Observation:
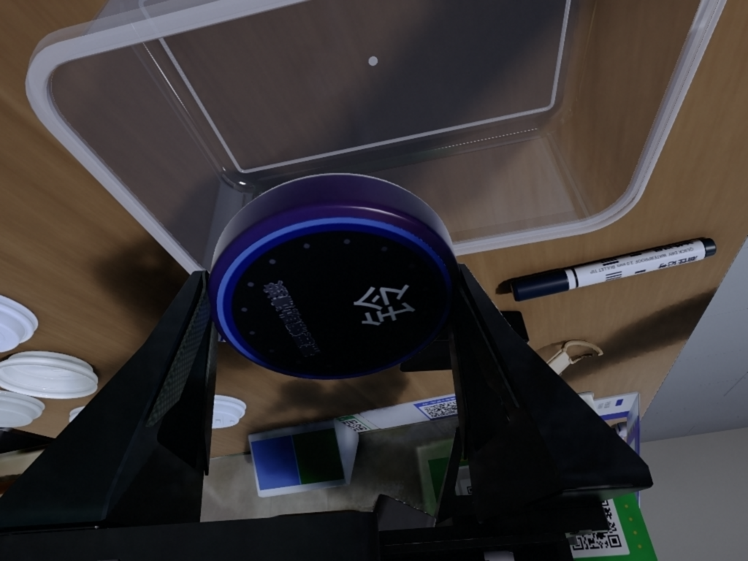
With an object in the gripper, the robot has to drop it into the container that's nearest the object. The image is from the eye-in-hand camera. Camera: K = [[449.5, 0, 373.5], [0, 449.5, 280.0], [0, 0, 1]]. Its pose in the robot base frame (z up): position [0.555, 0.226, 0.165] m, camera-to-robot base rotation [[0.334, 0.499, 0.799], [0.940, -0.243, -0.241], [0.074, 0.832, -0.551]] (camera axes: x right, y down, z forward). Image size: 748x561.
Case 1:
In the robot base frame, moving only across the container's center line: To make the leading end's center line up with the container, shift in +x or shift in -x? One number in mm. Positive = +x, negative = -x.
-12.8

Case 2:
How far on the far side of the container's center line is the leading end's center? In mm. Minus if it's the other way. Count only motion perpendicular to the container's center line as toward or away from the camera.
20.3

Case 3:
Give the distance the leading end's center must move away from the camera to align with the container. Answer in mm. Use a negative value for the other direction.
-20.3

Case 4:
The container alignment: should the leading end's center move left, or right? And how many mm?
right, 21.0 mm

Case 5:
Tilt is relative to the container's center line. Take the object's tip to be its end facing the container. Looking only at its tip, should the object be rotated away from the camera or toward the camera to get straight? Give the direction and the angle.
Toward the camera, 15.3°

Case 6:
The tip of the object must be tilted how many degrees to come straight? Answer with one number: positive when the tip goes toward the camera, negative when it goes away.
+15.3°

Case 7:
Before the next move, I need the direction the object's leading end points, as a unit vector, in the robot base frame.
[0.24, -0.10, -0.96]

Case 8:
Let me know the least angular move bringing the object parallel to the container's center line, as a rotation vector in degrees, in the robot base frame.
[6, 14, 0]

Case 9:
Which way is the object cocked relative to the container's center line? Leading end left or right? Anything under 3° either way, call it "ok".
ok

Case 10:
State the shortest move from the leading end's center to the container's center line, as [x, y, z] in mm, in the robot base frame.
[-12.8, 26.2, 0.0]
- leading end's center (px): (335, 269)
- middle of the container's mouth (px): (386, 167)
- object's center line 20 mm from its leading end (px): (336, 308)
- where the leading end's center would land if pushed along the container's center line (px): (333, 210)
